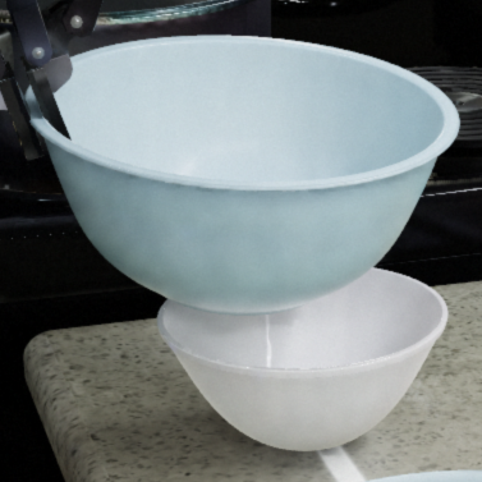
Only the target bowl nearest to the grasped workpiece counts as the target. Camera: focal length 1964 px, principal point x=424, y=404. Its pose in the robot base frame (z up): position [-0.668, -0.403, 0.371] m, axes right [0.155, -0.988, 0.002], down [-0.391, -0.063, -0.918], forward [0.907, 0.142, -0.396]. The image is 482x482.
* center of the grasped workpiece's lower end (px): x=238, y=276
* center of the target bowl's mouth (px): x=302, y=315
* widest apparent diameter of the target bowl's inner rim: 273 px
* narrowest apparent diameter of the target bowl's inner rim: 98 px
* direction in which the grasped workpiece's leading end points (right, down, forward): [-0.08, 0.88, 0.47]
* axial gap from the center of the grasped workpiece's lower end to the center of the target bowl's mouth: 12.4 mm
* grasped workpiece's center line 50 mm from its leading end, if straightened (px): x=233, y=169
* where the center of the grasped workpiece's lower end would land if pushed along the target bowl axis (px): x=239, y=302
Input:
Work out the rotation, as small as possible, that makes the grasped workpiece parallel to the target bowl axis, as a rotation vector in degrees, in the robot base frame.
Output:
[-5, 4, 0]
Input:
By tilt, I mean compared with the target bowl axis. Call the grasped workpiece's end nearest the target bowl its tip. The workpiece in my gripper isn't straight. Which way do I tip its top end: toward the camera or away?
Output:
Away from the camera.
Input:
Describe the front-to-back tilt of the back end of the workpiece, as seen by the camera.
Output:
Leaning toward the camera
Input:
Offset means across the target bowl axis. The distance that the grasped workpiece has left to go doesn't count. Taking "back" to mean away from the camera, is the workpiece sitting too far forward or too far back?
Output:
too far back
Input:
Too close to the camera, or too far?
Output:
Too far.
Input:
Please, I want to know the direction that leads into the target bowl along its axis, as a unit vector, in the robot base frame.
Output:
[0.00, 0.00, -1.00]
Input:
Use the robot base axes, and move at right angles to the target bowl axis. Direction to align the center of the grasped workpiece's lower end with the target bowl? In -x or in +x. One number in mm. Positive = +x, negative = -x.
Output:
-11.1
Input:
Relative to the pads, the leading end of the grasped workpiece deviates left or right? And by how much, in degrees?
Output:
left, 19°
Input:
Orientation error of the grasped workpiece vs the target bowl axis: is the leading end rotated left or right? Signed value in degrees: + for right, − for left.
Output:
-4
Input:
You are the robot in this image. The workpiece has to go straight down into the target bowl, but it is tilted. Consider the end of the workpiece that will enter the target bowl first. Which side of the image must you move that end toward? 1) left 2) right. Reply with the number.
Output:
2
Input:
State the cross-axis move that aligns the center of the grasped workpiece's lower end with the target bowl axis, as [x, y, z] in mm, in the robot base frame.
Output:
[-11.1, -31.8, 0.0]
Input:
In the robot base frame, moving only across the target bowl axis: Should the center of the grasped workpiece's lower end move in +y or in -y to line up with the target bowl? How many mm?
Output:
-y, 31.8 mm
